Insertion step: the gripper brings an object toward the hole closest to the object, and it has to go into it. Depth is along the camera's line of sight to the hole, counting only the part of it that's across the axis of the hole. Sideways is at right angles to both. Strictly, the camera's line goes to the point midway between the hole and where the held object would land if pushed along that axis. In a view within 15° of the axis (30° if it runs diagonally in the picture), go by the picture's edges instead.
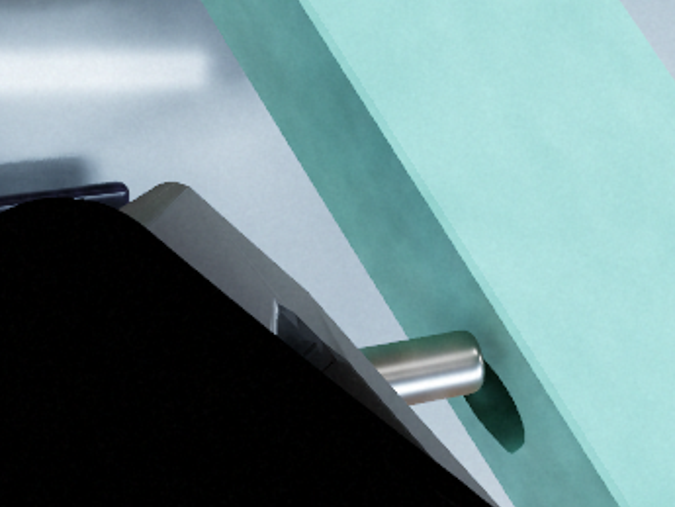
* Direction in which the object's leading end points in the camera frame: [0.93, -0.13, 0.34]
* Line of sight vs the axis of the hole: 70°
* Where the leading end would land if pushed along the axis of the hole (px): [488, 351]

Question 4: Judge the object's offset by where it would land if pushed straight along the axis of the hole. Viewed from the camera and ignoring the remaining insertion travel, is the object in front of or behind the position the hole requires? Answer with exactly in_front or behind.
in_front

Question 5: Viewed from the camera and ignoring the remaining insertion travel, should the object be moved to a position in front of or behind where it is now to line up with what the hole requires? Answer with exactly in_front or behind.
behind
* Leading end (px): [475, 360]
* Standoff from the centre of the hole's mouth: 1 mm
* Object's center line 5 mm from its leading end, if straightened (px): [421, 393]
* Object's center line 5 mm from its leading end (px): [413, 371]
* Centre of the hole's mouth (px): [486, 397]

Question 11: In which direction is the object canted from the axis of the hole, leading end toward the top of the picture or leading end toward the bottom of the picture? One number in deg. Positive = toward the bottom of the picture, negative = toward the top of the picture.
20

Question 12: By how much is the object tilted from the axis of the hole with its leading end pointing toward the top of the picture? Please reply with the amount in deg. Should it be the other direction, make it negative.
-20
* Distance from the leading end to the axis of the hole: 7 mm
